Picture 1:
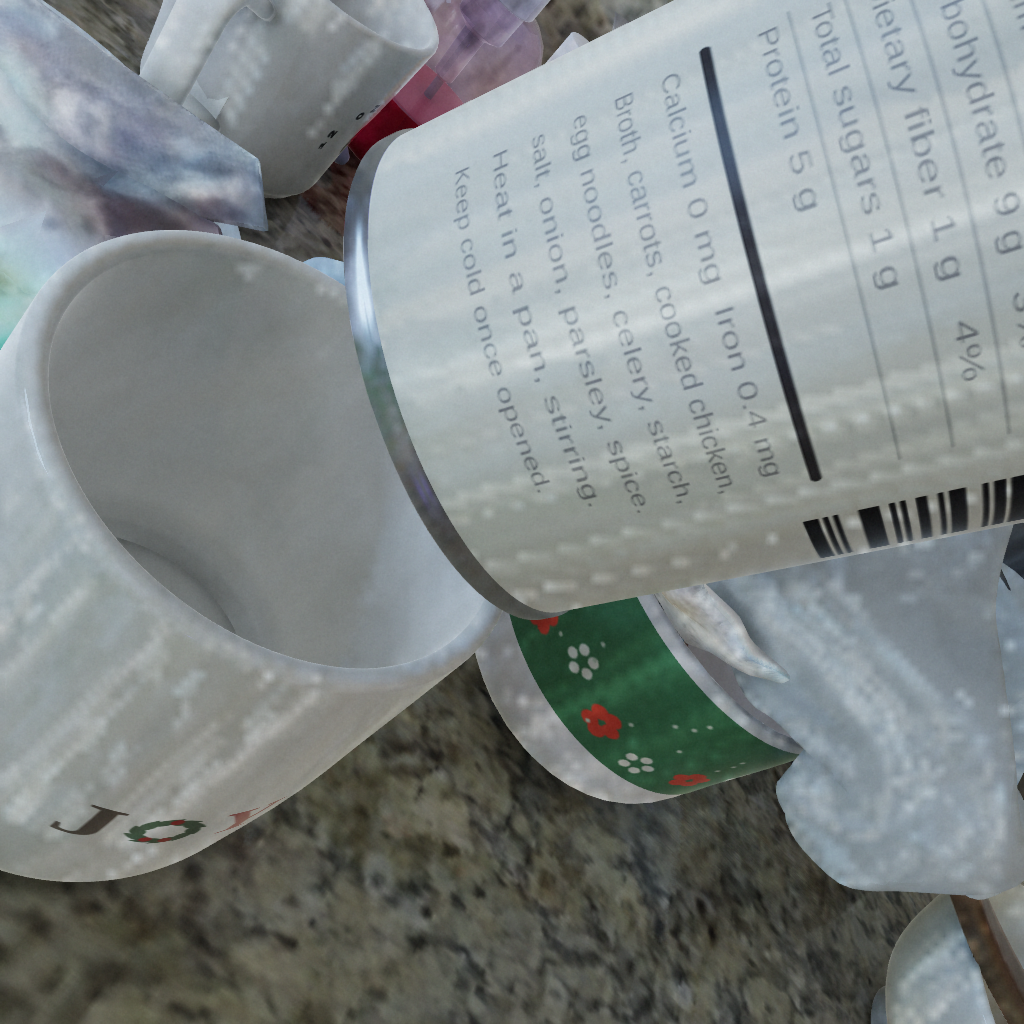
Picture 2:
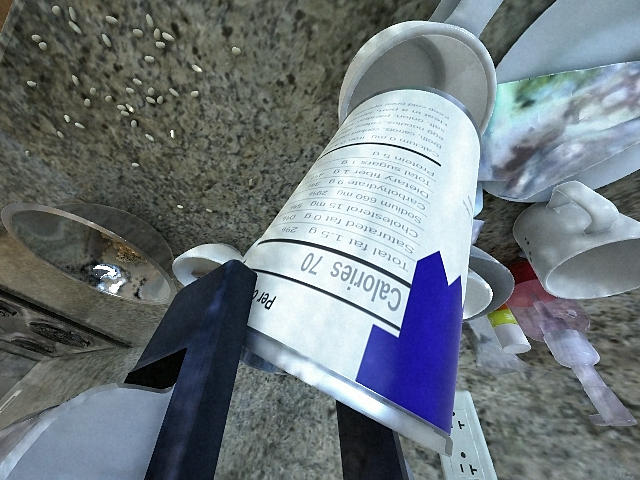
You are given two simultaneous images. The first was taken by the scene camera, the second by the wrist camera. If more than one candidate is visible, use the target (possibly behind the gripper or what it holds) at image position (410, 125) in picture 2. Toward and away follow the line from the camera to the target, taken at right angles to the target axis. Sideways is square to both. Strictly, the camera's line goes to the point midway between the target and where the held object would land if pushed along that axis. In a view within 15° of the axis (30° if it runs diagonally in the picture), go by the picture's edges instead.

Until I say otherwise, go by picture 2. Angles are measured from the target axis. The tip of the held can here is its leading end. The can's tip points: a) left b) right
b
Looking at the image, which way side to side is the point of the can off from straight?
Right
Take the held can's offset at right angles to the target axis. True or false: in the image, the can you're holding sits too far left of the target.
True
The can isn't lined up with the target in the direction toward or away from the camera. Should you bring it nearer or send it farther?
Nearer
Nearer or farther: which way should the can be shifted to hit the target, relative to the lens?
Nearer
